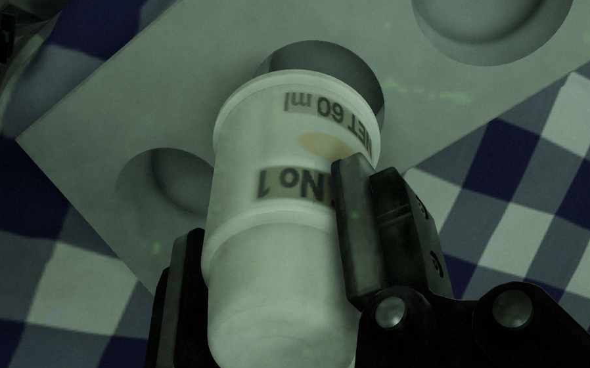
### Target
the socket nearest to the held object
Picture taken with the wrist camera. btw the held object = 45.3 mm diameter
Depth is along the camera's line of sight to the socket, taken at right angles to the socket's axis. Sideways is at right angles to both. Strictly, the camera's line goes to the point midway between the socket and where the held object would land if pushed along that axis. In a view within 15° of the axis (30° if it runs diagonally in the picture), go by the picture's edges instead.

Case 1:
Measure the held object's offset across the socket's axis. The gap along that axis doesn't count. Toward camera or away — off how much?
2.6 mm toward the camera.
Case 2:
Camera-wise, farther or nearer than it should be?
Nearer
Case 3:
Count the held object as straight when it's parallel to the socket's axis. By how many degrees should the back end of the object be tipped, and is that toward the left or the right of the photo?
12°, toward the left.
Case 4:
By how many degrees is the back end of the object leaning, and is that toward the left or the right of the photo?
12°, toward the right.
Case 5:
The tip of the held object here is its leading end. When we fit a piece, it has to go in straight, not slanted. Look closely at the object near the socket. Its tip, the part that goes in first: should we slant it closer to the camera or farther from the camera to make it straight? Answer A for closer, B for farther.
B
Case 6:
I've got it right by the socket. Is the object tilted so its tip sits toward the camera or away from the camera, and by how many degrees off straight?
Tip toward the camera, 11°
